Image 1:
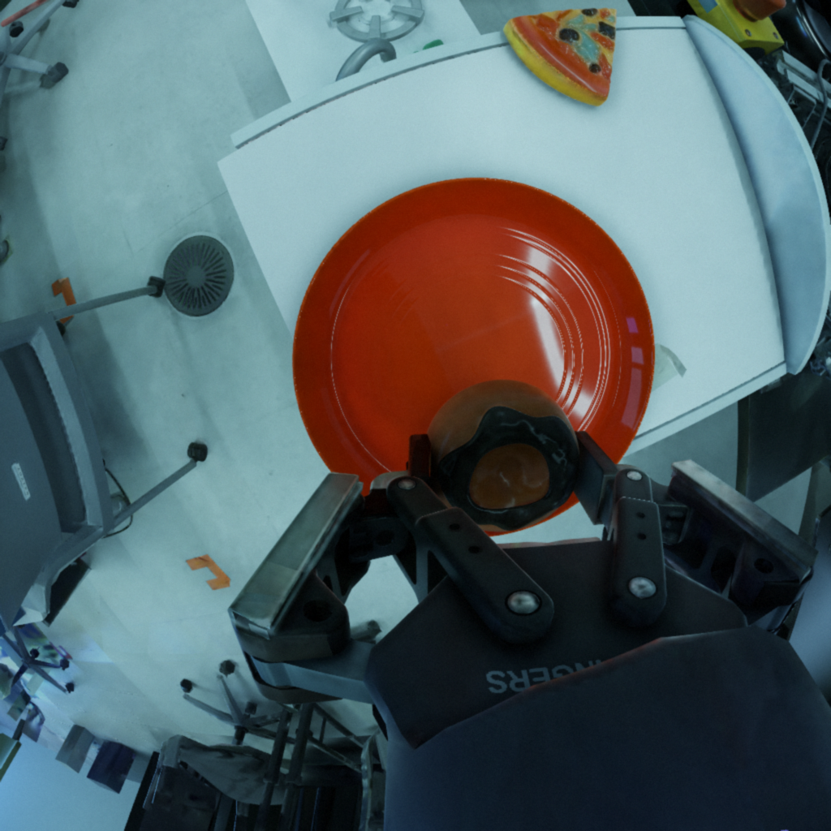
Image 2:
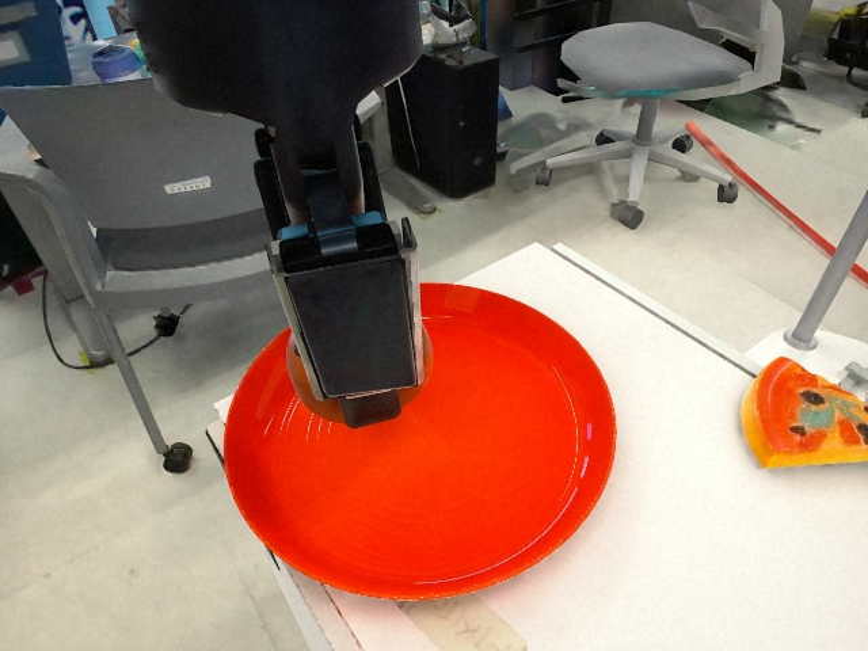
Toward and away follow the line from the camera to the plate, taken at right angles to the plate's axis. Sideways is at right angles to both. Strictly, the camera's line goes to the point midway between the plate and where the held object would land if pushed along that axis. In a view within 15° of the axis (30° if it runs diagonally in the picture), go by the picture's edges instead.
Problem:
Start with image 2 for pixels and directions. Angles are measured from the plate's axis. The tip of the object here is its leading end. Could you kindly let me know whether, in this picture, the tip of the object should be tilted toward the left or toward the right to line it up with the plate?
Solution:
The tip should be tilted toward the left.
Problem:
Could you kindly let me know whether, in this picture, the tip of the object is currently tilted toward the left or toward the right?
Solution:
The tip is tilted toward the right.
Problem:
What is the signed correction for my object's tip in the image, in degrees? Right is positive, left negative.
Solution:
-5°
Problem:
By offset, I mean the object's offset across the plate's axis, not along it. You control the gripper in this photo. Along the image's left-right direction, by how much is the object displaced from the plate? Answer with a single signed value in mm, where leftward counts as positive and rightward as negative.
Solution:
+24 mm
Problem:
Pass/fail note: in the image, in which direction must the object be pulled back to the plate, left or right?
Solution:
Right
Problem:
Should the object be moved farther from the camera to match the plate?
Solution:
Yes
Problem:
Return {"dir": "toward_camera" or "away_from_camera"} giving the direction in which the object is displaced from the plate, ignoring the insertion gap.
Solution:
{"dir": "toward_camera"}
